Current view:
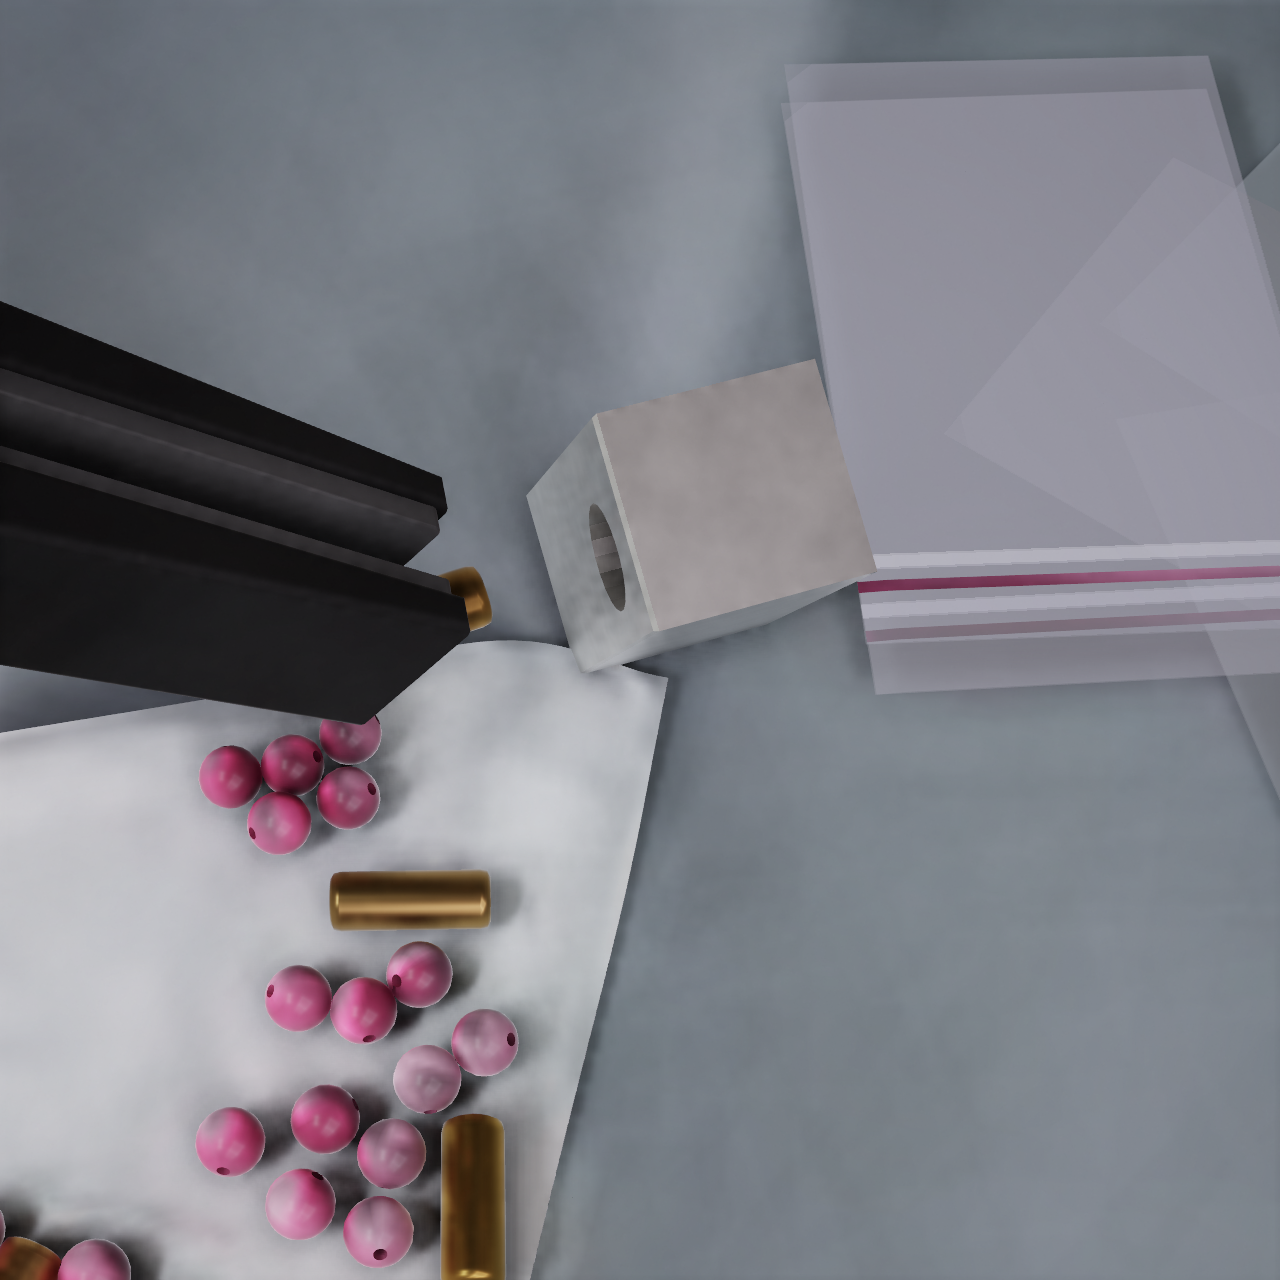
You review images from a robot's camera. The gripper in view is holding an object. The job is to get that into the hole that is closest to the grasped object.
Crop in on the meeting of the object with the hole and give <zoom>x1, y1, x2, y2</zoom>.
<zoom>410, 390, 710, 690</zoom>
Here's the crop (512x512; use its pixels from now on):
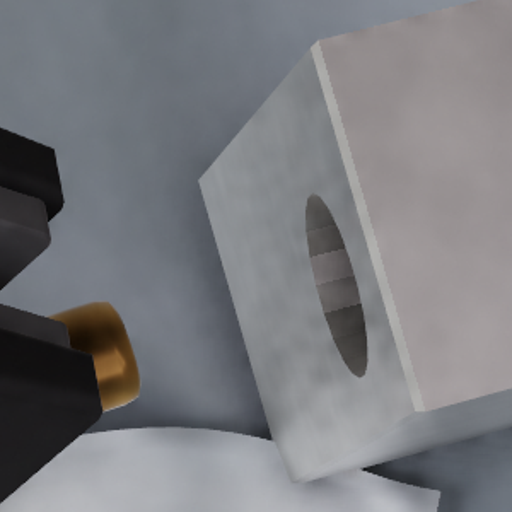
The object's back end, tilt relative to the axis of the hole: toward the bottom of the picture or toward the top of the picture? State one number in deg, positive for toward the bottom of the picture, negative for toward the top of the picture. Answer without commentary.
3
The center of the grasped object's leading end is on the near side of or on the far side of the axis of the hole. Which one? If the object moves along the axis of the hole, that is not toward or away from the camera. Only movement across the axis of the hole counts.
Near side
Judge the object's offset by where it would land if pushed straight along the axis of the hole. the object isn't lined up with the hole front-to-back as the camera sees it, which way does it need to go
back, away from the camera
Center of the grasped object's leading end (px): (127, 346)
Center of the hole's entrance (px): (336, 285)
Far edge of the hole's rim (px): (317, 291)
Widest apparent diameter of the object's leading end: 108 px
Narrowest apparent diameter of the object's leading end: 11 px
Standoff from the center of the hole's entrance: 15.6 mm
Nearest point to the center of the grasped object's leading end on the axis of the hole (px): (119, 343)
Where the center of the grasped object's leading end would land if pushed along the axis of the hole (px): (346, 288)
